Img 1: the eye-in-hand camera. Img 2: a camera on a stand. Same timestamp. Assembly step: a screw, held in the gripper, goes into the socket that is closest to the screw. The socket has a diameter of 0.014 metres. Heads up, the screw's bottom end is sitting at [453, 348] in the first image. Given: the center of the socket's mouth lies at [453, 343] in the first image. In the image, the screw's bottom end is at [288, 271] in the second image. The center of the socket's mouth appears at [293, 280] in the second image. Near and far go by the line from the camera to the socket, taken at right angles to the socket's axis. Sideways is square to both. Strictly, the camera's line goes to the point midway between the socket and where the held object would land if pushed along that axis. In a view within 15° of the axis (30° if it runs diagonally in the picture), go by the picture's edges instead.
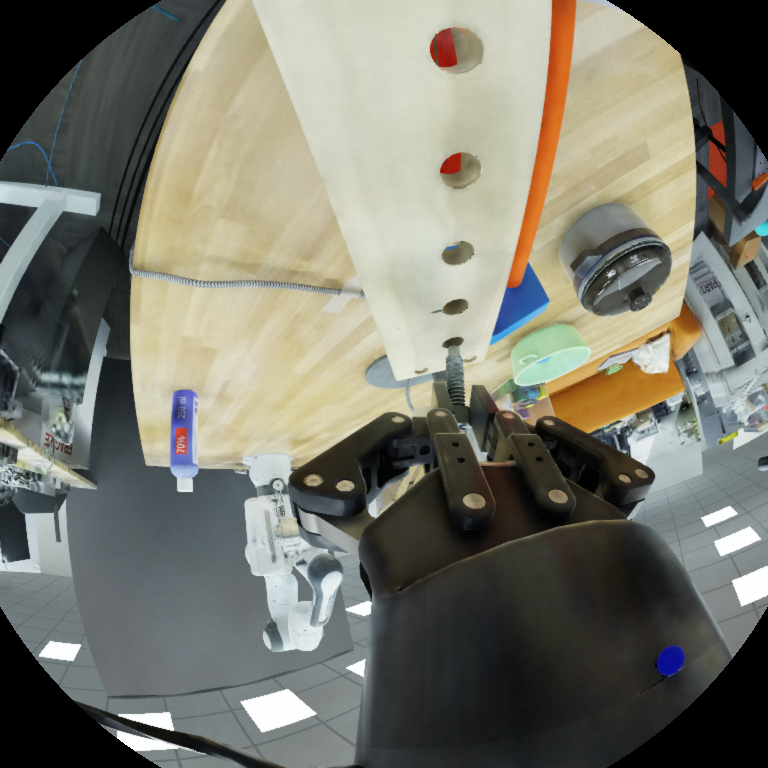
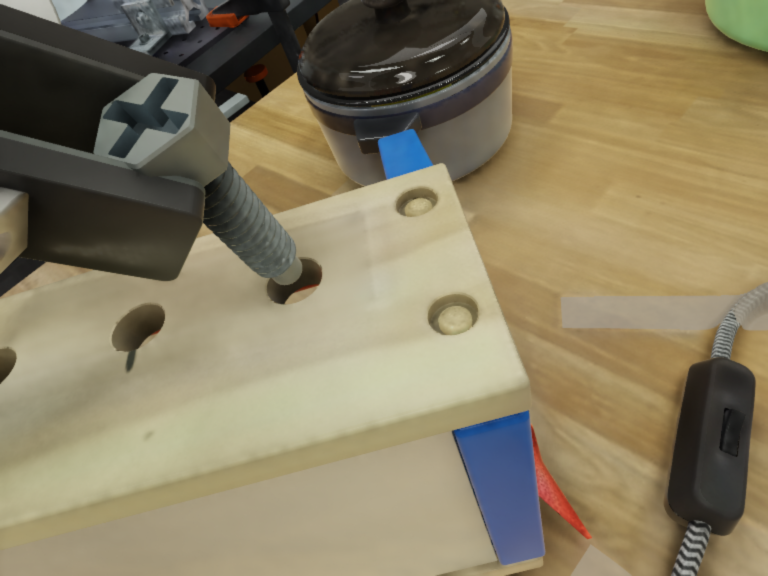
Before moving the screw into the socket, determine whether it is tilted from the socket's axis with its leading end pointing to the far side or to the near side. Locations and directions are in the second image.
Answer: Far side
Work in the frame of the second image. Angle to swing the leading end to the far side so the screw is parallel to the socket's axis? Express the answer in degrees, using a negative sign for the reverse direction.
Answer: -11
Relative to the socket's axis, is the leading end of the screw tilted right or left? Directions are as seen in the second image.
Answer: Right
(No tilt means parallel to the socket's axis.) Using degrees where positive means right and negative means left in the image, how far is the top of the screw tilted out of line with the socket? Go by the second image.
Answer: -8°
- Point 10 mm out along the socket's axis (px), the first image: [457, 356]
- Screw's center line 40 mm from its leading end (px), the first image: [456, 408]
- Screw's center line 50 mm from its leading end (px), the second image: [150, 123]
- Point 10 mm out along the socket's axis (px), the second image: [277, 251]
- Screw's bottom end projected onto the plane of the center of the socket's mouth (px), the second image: [294, 281]
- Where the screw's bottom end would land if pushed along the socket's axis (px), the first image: [452, 343]
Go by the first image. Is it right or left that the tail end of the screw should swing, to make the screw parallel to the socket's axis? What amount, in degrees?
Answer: Right, 12°
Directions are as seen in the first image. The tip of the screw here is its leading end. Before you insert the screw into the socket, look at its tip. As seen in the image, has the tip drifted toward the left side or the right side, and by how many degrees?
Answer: The right side, 12 degrees
